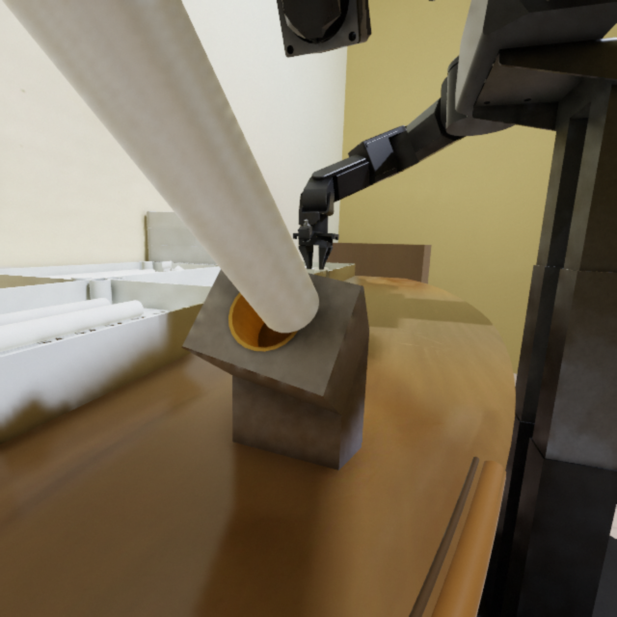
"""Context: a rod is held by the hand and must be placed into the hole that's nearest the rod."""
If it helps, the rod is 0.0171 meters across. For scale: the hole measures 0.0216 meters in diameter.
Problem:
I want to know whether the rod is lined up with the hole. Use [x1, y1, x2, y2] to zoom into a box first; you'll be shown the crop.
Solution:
[140, 100, 420, 380]
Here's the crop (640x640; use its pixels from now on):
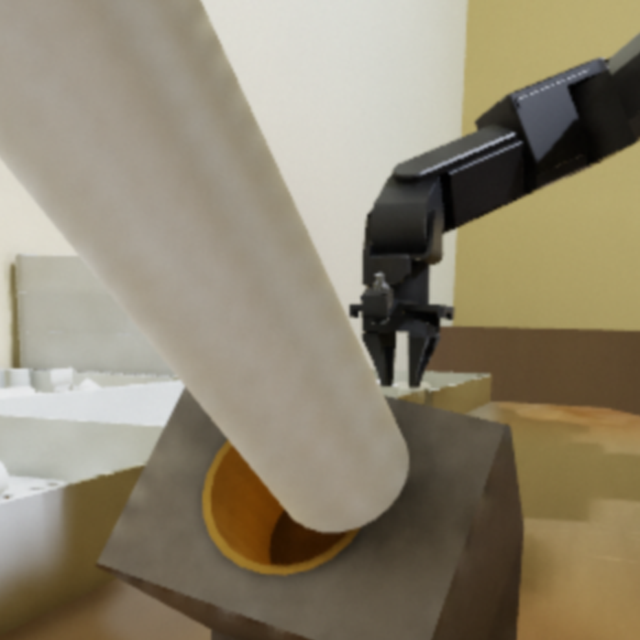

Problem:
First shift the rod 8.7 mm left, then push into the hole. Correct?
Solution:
No. Swing the rod's back end 4 degrees right and 6 degrees down in the image, pivoting on its leading end. Then make that move, and guide it straight in.
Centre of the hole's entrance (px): [287, 487]
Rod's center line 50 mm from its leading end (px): [127, 125]
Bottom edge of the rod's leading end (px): [338, 532]
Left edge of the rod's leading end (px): [277, 477]
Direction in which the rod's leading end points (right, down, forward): [0.26, 0.49, 0.83]
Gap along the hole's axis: 4.9 mm
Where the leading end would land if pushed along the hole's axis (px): [351, 485]
